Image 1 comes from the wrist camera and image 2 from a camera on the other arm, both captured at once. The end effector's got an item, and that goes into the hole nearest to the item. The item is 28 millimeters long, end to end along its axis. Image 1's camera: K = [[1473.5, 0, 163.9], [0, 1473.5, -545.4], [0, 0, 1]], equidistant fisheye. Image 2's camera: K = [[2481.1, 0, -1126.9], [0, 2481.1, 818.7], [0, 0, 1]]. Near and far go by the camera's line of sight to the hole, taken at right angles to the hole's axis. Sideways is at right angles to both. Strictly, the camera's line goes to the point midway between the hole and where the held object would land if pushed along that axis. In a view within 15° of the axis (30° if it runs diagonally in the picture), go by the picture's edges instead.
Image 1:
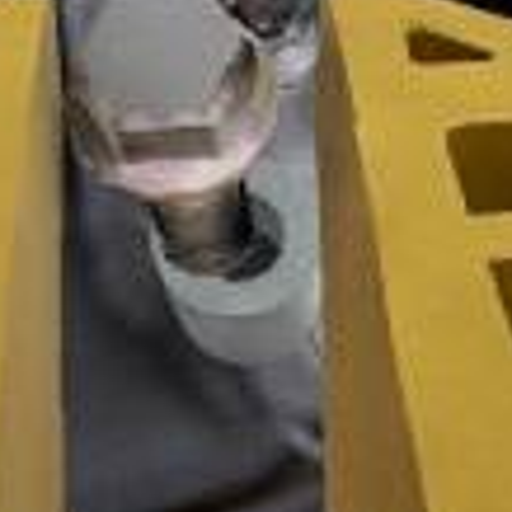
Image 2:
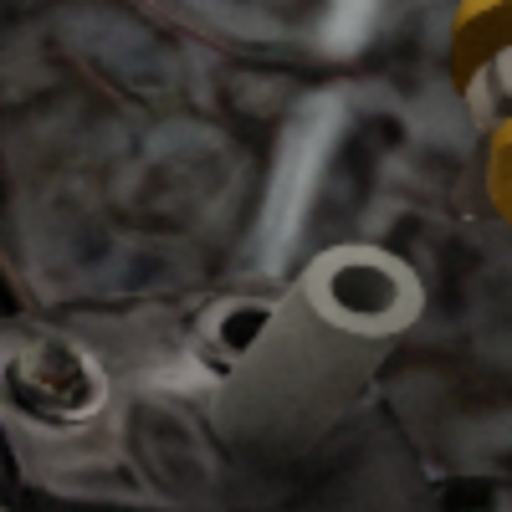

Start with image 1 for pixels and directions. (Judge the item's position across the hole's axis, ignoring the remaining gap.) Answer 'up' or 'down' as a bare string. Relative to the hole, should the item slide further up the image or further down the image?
up
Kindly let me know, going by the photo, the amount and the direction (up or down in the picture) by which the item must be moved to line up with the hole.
Up, 4.9 mm
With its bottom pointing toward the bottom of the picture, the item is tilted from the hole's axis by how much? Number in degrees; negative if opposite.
11.5
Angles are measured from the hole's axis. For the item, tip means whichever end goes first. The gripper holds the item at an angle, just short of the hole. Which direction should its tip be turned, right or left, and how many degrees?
Left, 2.1 degrees
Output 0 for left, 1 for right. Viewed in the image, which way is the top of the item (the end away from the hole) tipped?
0
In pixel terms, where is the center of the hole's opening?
[237, 234]
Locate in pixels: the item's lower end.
[208, 239]
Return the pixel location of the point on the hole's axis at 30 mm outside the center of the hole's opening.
[220, 143]
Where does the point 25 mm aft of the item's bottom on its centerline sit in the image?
[168, 75]
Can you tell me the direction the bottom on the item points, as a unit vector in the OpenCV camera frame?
[0.12, 0.81, 0.58]
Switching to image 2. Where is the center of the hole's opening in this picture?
[363, 289]
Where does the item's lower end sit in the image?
[481, 203]
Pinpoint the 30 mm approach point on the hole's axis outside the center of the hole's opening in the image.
[477, 143]
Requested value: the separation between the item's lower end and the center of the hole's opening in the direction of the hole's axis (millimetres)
20.4 mm
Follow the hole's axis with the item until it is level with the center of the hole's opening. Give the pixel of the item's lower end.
[403, 299]
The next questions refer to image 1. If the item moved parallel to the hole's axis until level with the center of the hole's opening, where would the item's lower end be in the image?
[221, 288]
